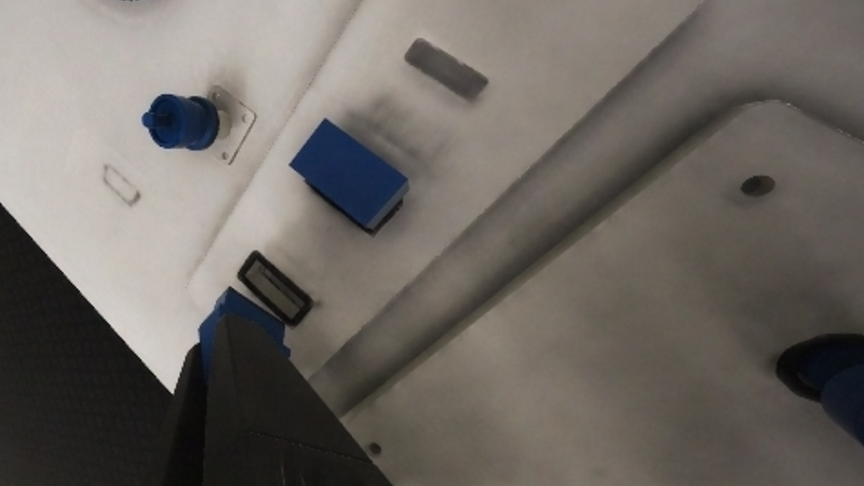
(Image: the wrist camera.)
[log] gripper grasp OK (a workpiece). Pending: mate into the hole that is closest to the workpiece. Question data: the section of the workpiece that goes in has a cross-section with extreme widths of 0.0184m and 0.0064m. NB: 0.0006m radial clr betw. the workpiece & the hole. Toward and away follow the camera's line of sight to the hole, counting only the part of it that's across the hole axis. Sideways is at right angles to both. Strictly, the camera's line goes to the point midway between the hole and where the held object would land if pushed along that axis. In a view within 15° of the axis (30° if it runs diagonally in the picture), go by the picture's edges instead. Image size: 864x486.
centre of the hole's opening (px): [273, 289]
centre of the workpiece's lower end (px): [250, 312]
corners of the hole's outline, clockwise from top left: [256, 258], [305, 303], [290, 320], [243, 276]
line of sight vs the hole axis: 31°
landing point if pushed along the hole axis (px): [276, 295]
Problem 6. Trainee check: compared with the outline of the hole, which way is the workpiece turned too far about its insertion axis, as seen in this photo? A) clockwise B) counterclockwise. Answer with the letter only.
A
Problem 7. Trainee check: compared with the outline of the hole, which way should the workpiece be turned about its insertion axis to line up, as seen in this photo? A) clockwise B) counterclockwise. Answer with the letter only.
B
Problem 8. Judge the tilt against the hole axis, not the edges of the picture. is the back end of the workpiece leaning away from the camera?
no
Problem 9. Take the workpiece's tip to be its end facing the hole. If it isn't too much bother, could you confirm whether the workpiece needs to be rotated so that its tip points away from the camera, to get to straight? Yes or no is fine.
No
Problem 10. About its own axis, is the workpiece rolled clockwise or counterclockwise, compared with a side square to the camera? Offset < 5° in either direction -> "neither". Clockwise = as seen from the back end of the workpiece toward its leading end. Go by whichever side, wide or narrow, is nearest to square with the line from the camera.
clockwise
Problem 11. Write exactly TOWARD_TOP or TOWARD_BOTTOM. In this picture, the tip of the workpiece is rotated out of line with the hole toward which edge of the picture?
TOWARD_TOP
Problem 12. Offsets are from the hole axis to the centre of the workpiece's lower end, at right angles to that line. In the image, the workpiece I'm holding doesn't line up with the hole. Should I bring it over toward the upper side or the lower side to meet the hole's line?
upper
